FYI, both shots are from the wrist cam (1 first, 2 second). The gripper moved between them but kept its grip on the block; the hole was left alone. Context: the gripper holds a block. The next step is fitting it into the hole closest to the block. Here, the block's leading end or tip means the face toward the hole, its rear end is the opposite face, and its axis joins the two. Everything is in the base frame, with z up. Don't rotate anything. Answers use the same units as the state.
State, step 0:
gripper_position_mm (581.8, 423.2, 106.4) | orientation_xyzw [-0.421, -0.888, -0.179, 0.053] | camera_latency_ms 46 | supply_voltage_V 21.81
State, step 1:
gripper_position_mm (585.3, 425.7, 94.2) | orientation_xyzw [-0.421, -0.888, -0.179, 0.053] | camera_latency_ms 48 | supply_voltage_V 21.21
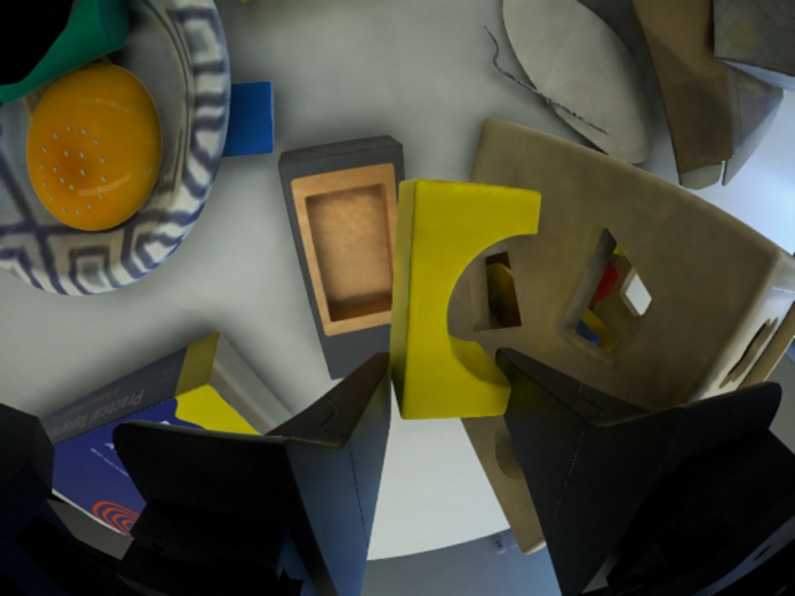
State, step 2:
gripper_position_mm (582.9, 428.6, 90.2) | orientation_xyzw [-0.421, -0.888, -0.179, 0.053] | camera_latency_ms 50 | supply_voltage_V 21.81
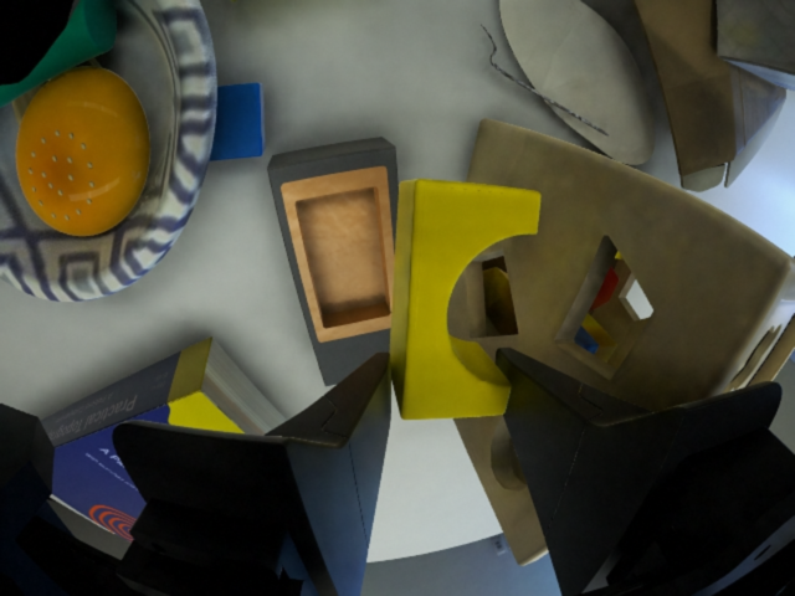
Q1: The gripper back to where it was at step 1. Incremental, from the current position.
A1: (2.4, -2.9, 4.0)
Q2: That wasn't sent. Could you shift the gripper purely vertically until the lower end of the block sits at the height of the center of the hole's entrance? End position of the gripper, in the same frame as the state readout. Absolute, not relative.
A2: (582.9, 428.6, 45.8)
